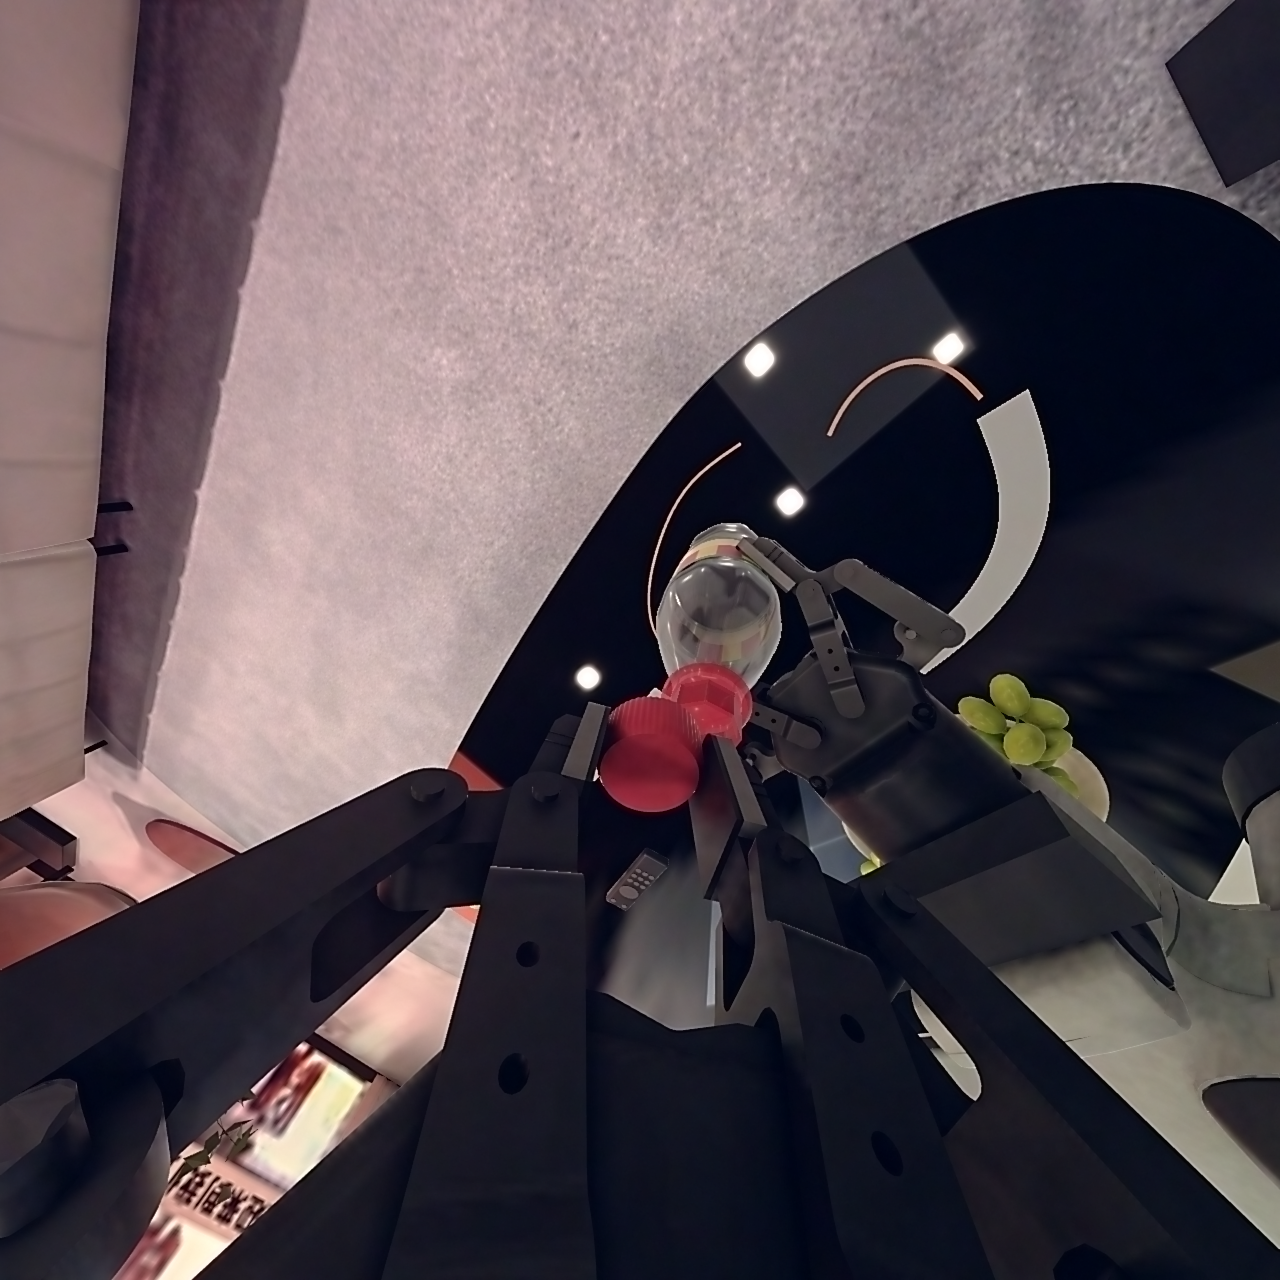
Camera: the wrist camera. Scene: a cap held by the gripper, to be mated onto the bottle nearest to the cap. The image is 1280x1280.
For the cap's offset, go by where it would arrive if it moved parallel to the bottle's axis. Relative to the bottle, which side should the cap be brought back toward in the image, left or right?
Right
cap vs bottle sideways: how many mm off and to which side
15 mm, left
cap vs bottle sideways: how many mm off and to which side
15 mm, left
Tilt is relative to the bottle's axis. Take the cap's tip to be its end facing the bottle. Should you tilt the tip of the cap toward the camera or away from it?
toward
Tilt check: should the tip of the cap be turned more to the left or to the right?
right
